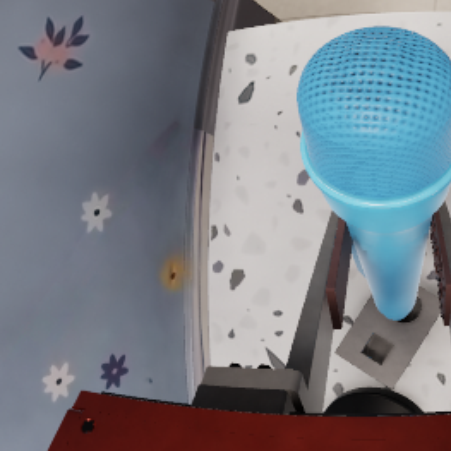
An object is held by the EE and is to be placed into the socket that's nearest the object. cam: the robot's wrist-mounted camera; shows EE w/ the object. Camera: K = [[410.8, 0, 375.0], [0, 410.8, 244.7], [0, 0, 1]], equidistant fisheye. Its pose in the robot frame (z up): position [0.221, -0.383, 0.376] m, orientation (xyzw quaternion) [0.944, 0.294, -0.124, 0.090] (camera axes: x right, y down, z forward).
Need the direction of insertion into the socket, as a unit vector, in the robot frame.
[0.00, -0.37, -0.93]
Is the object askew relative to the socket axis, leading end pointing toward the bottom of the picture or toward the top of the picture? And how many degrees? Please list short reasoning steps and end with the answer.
Leading end at (395, 306)
50 mm back along its center line: (394, 286)
If it were straight, that would be at (394, 301)
The difference has a component of 15.3 px toward the top of the picture
At about 1.56 px/mm, that's 15.3 / 1.56 = 9.8 mm
Its rear end leans asin(9.8 / 50) = 11° that way, so its leading end points toward the bottom of the picture
Answer: Down, 11°
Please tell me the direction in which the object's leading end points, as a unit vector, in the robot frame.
[0.12, -0.51, -0.85]
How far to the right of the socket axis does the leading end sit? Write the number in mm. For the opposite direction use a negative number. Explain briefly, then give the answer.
Leading end at (395, 306), socket at (404, 305)
Gap along the axis ≈ 3.6 mm
Pushed straight in, it lands at (395, 306)
Its miss has a component of 8.7 px to the left
Scale that way ≈ 1.31 px/mm
Offset = 8.7 / 1.31 = 6.6 mm
Answer: -6.6
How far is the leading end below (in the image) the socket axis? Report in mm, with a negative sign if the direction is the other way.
0.4
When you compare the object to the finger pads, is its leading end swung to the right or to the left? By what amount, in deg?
0°
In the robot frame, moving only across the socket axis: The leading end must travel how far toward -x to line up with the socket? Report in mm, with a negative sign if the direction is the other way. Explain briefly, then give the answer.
Move to the right ≈ 6.7 mm, along [0.80, 0.56, -0.22]
Move toward the bottom of the picture ≈ -0.4 mm, along [0.60, -0.74, 0.29]
x: 6.7 × 0.8 + -0.4 × 0.6 = 5.1 mm
Answer: -5.1
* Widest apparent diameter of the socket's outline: 34 px
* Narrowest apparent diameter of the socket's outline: 34 px
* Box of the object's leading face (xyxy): [380, 291, 410, 320]
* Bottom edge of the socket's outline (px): (404, 322)
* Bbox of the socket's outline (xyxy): [387, 288, 421, 322]
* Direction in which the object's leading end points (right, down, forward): [0.07, 0.40, 0.92]
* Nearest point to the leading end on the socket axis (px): (404, 305)
